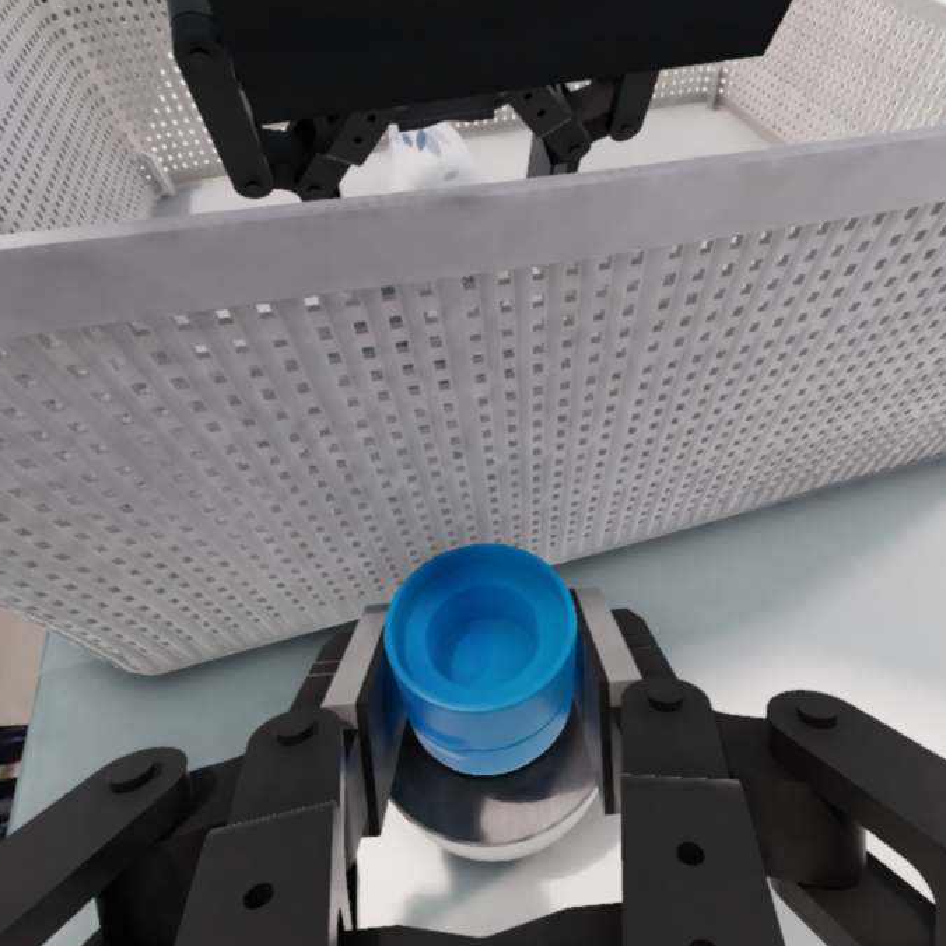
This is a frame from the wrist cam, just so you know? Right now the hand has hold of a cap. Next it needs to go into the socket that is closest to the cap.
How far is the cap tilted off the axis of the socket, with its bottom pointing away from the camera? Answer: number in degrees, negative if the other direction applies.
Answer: -12.6

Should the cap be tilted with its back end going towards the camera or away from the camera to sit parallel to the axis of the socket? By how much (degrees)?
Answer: towards, 12.6 deg

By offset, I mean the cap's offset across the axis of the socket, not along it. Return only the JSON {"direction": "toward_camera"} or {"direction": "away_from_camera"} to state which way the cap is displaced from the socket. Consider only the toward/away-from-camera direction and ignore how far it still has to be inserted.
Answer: {"direction": "toward_camera"}

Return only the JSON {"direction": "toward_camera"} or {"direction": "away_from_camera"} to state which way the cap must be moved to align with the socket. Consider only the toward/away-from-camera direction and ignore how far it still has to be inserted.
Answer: {"direction": "away_from_camera"}
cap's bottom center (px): [491, 690]
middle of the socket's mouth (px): [490, 688]
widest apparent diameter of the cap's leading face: 167 px
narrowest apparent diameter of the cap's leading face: 155 px
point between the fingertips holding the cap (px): [487, 653]
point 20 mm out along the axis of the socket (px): [485, 656]
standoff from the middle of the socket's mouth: 0.0105 m
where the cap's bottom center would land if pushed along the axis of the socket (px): [493, 705]
